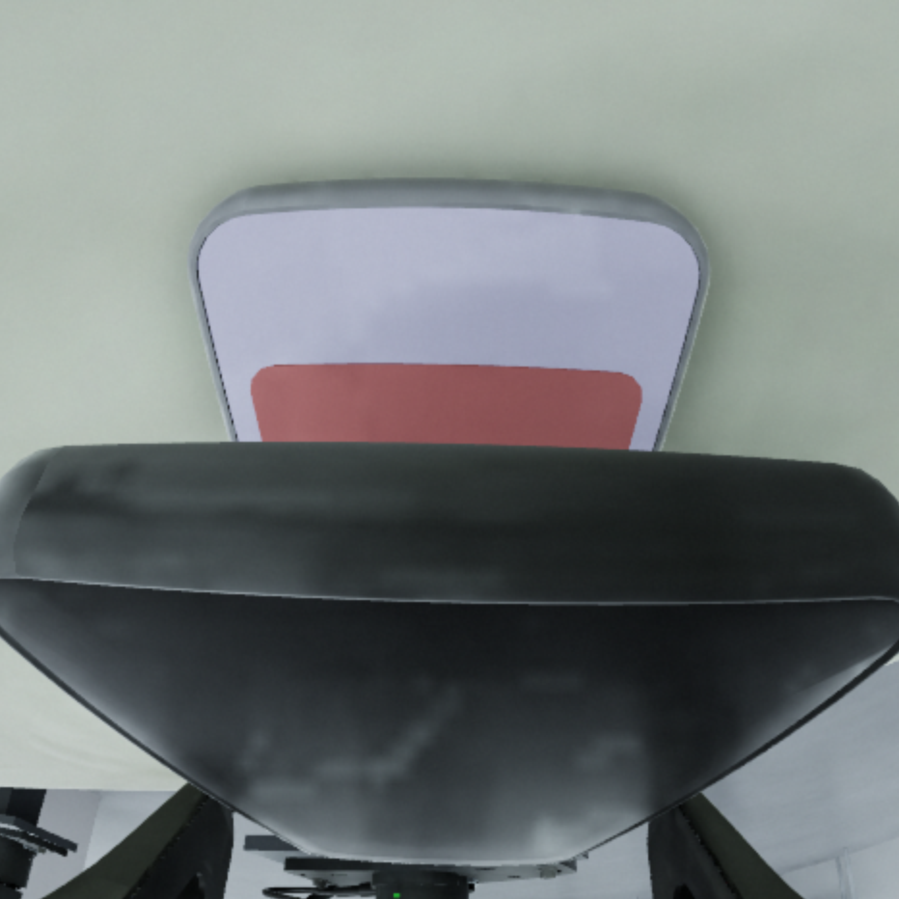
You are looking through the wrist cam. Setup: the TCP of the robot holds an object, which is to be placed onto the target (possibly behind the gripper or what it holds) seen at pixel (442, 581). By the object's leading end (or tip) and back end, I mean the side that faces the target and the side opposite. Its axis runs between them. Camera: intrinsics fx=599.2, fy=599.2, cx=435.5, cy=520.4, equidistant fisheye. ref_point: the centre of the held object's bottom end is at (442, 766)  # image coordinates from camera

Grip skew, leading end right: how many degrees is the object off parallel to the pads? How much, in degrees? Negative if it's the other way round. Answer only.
-1
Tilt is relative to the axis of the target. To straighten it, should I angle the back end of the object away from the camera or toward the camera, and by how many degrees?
Toward the camera, 5 degrees
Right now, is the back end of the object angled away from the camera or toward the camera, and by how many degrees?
Away from the camera, 5 degrees
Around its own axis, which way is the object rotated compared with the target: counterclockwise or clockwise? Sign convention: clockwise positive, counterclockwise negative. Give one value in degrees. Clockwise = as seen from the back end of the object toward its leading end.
0
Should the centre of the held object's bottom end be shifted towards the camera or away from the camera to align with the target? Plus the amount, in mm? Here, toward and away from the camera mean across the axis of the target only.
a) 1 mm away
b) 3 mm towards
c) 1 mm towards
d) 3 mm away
d
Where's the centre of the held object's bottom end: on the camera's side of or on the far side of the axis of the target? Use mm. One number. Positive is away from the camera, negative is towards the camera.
-3
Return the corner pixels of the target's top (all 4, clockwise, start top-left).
(168, 209), (730, 219), (556, 730), (322, 724)
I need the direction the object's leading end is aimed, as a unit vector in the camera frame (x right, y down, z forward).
[0.03, -0.79, 0.61]
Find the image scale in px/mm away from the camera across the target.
2.8
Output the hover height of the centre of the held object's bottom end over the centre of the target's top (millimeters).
43
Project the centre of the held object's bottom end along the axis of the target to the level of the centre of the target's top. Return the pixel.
(446, 572)
